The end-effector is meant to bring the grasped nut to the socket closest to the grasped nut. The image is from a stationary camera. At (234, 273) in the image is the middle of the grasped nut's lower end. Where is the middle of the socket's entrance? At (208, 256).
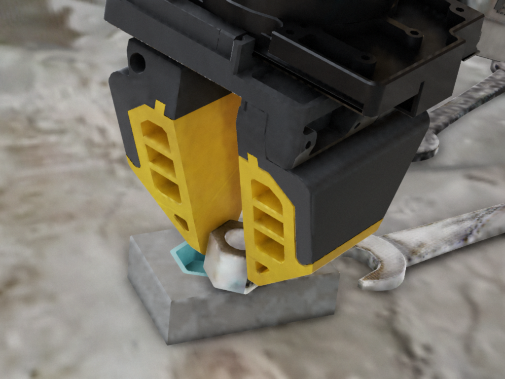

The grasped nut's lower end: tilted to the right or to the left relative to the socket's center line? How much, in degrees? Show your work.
Lower end at (234, 273)
10 mm back along its center line: (239, 248)
If it were straight, that would be at (236, 247)
The difference has a component of 2.8 px to the right
At about 3.26 px/mm, that's 2.8 / 3.26 = 0.9 mm
Its back end leans asin(0.9 / 10) = 5° that way, so its lower end points to the left
Answer: left, 5 degrees

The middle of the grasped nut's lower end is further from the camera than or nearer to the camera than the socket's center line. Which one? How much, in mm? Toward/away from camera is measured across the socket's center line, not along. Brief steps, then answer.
Lower end at (234, 273), socket at (208, 256)
Gap along the axis ≈ 2.9 mm
Pushed straight in, it lands at (233, 281)
Its miss has a component of 21.6 px nearer to the camera
Scale that way ≈ 1.84 px/mm
Offset = 21.6 / 1.84 = 11.7 mm
Answer: nearer, 11.7 mm

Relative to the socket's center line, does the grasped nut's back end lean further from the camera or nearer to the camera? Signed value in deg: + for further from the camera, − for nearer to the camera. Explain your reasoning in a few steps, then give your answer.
Lower end at (234, 273)
10 mm back along its center line: (239, 248)
If it were straight, that would be at (236, 247)
The difference has a component of 1.3 px nearer to the camera
At about 1.84 px/mm, that's 1.3 / 1.84 = 0.7 mm
Its back end leans asin(0.7 / 10) = 4° that way, so its lower end points further from the camera
Answer: -4
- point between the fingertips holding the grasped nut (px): (239, 258)
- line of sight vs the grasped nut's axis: 51 degrees
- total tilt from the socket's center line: 6 degrees
